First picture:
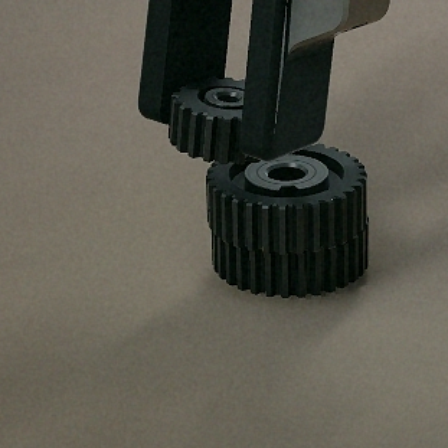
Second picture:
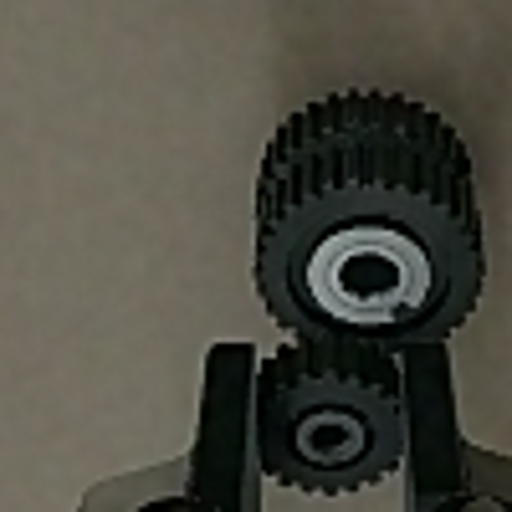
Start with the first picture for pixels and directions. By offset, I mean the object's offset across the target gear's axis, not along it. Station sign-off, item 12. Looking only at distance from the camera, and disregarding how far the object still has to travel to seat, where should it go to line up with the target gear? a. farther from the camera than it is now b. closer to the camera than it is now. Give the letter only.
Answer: a
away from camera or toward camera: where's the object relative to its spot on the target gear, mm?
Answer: toward camera, 7.6 mm
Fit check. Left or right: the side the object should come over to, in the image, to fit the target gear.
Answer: Right
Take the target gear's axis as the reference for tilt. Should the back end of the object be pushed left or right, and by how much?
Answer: Left, 5.9°
